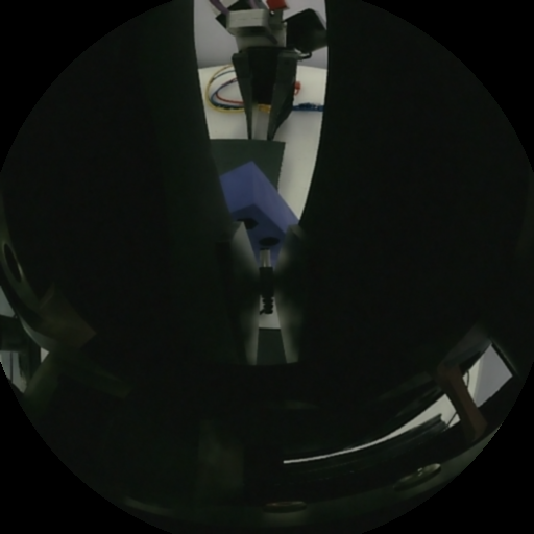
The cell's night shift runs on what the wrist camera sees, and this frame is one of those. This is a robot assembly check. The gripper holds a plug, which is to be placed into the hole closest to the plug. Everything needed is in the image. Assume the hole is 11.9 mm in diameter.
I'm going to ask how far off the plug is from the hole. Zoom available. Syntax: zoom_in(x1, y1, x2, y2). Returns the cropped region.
zoom_in(190, 230, 300, 340)
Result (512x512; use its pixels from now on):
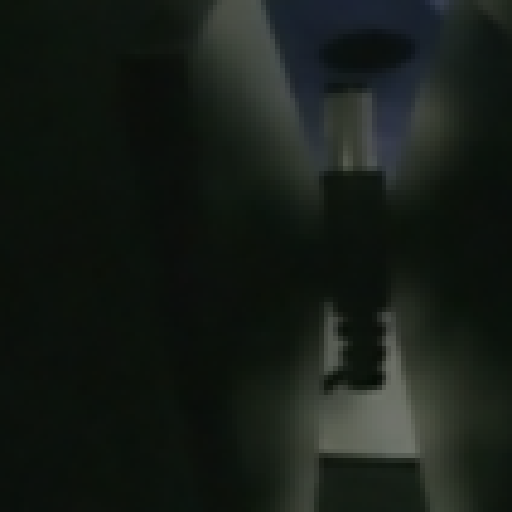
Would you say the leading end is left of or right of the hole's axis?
left
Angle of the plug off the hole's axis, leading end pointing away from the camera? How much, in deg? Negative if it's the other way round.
-18
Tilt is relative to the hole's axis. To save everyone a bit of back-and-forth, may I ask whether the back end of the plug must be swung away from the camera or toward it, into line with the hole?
Toward
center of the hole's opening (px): (368, 52)
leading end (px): (346, 83)
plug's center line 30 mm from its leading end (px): (362, 338)
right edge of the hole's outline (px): (418, 49)
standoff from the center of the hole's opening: 3.5 mm
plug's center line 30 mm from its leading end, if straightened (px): (364, 342)
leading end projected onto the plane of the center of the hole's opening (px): (344, 56)
